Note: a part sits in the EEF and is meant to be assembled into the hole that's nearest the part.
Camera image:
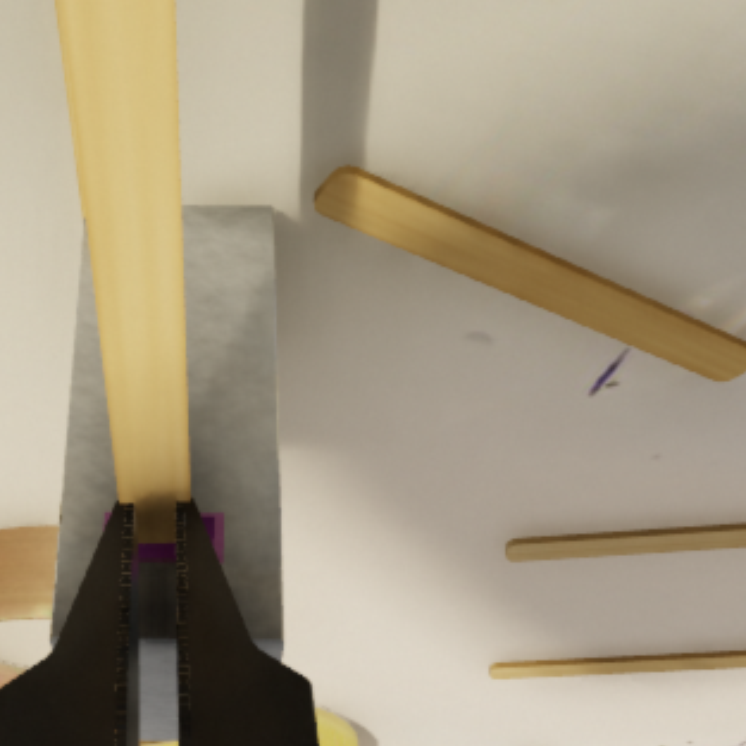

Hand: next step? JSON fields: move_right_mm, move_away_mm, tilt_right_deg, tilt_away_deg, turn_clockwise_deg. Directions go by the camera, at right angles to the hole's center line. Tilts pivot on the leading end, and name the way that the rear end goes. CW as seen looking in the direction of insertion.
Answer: {"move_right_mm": 0.7, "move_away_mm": 1.6, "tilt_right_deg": 0, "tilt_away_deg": -4, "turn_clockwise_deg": 2}
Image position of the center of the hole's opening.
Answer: (163, 537)
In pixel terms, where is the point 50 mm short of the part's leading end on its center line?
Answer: (136, 243)
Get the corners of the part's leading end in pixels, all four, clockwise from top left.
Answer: (126, 533), (189, 531), (189, 542), (126, 544)
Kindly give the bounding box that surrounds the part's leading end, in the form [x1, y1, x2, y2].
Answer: [126, 531, 189, 544]
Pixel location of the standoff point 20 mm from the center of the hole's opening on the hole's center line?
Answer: (158, 454)
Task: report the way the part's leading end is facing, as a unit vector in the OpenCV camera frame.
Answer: [0.02, 0.57, 0.82]
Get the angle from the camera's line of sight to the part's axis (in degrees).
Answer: 33°
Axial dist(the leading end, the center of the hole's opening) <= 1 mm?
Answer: No
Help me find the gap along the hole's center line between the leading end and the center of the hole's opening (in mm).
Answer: 3 mm
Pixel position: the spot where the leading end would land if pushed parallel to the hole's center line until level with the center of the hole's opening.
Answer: (158, 548)
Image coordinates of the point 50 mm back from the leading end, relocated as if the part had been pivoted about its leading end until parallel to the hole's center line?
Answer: (139, 274)
